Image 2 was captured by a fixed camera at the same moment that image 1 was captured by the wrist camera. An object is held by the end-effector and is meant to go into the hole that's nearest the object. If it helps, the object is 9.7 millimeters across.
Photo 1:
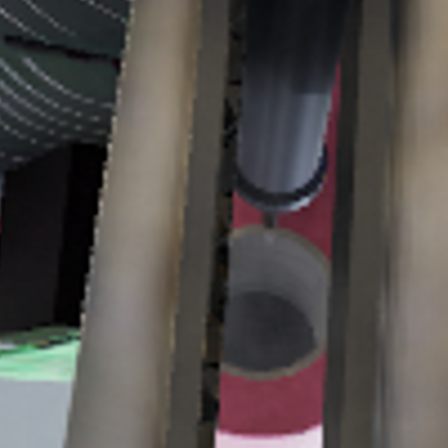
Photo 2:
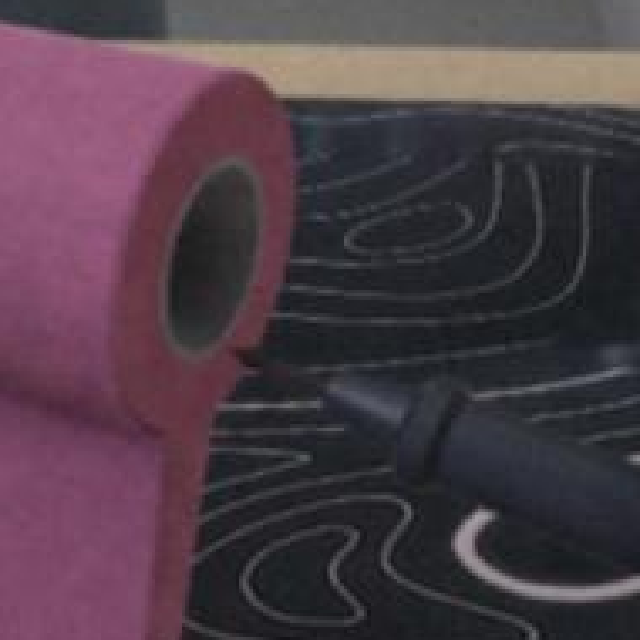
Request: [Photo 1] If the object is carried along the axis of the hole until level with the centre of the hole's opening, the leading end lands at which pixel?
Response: [268, 229]
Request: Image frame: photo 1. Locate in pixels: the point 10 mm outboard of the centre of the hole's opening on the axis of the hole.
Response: [261, 285]
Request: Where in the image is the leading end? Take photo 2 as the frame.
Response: [229, 349]
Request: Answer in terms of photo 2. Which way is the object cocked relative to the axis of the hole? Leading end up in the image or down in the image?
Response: up
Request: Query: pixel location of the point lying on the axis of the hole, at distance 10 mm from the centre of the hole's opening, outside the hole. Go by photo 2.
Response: [325, 290]
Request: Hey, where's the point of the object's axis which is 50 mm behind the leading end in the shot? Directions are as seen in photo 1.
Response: [294, 18]
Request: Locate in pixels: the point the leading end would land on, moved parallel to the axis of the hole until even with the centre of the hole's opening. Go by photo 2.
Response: [216, 345]
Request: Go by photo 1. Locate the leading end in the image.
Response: [268, 227]
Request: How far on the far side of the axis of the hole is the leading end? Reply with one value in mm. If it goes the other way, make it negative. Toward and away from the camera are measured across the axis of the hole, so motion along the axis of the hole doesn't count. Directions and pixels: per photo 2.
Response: +4.6
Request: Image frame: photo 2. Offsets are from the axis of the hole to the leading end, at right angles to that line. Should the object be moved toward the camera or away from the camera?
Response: toward the camera
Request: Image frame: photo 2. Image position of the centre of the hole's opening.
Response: [215, 261]
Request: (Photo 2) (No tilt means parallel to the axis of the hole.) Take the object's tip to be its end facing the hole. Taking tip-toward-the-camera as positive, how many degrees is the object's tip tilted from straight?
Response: 4 degrees
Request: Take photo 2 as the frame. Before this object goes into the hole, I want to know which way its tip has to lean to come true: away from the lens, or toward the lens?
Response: Away from the lens
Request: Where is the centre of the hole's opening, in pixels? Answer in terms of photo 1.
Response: [260, 301]
